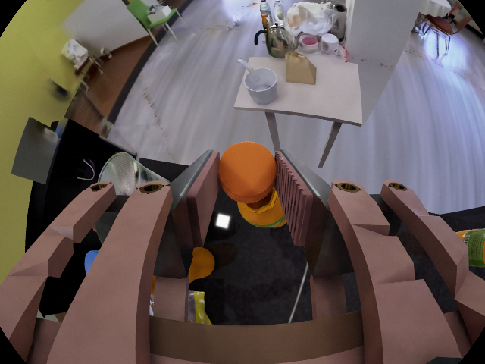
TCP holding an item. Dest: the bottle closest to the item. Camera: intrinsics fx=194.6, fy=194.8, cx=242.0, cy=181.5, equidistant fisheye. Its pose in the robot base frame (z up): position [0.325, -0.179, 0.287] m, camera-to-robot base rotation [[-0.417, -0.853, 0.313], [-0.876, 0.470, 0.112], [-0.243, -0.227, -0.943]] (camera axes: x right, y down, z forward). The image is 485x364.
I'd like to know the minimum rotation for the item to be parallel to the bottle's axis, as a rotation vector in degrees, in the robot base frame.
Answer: [-11, 7, 0]

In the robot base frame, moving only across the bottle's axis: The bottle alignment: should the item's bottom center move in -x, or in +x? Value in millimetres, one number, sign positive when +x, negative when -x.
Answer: -6.2

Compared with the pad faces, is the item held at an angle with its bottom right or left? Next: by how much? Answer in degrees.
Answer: 1° right

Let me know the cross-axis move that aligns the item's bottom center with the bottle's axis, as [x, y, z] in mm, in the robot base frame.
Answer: [-6.2, 1.2, 0.0]

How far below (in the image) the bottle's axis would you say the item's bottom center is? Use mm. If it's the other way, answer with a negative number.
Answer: -6.1

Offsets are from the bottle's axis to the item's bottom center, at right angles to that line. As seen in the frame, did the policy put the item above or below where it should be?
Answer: Above

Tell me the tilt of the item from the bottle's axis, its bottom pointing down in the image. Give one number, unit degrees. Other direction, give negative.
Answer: -1

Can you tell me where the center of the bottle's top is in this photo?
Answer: [255, 191]

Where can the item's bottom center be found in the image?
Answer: [247, 176]

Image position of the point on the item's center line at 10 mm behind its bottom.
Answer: [247, 171]

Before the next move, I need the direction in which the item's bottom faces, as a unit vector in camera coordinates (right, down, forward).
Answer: [0.02, 0.22, 0.98]

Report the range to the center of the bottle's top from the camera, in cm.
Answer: 12.9 cm

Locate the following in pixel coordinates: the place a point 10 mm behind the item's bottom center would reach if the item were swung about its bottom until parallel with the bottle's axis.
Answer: [243, 171]

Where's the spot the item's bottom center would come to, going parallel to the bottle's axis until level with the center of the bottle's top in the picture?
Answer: [253, 182]
